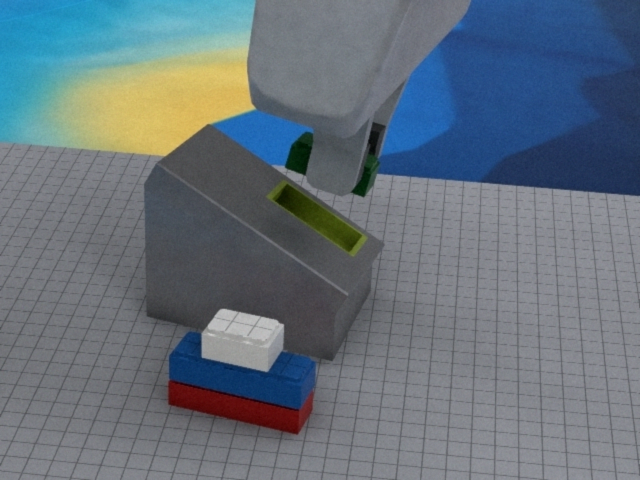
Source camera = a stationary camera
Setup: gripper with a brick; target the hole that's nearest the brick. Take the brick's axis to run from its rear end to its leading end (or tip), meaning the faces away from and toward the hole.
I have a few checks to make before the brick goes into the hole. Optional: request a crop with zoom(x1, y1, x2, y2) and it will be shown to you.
zoom(190, 110, 390, 310)
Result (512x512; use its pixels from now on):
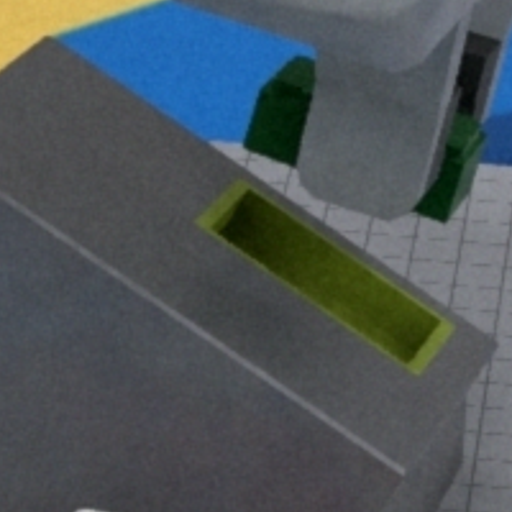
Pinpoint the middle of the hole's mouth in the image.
(327, 275)
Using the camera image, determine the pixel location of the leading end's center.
(356, 170)
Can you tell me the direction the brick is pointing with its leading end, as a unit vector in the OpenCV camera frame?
[-0.27, 0.87, 0.40]
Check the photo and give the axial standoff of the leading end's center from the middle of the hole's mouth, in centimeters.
1.7
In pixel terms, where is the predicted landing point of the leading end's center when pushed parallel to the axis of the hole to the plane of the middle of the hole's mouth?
(298, 261)
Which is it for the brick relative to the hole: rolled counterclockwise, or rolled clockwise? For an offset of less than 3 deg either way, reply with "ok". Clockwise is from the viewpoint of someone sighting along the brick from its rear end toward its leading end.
ok
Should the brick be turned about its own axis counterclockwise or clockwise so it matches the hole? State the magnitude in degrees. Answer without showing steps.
1 deg clockwise
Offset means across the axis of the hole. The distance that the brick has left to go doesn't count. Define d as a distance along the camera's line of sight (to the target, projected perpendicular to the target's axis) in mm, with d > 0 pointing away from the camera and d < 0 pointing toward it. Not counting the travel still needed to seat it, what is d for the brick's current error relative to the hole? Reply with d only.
-1
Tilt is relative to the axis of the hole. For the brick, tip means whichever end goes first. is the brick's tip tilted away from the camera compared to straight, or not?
no
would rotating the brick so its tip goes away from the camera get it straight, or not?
yes
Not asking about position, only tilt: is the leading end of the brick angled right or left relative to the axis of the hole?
Right
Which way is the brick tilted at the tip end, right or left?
Right
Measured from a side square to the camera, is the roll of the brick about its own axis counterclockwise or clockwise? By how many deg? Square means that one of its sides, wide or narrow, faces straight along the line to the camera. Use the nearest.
9 deg clockwise
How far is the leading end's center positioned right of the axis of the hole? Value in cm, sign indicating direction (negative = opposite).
-0.5
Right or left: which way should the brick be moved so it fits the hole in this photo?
right
